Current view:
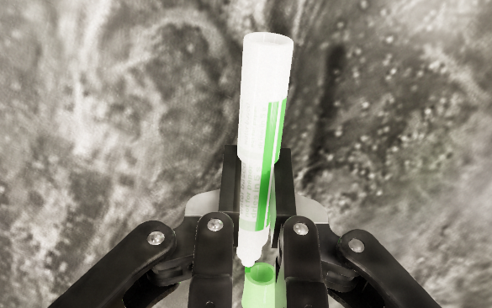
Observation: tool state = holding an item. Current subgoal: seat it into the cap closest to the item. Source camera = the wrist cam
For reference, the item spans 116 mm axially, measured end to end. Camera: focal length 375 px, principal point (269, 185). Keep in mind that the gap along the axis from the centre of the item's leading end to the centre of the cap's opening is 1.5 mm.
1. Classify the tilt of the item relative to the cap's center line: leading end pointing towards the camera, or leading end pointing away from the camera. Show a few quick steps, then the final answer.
Leading end at (247, 270)
50 mm back along its center line: (254, 193)
If it were straight, that would be at (253, 188)
The difference has a component of 5.2 px towards the camera
At about 1.2 px/mm, that's 5.2 / 1.2 = 4.3 mm
Its tail end leans asin(4.3 / 50) = 5° that way, so its leading end points away from the camera
=> away

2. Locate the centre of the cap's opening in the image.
(261, 273)

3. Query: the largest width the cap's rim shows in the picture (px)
25 px

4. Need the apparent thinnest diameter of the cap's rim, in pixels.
18 px

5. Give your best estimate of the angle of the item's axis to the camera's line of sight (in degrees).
41°

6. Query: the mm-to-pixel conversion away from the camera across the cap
1.4

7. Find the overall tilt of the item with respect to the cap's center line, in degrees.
5°
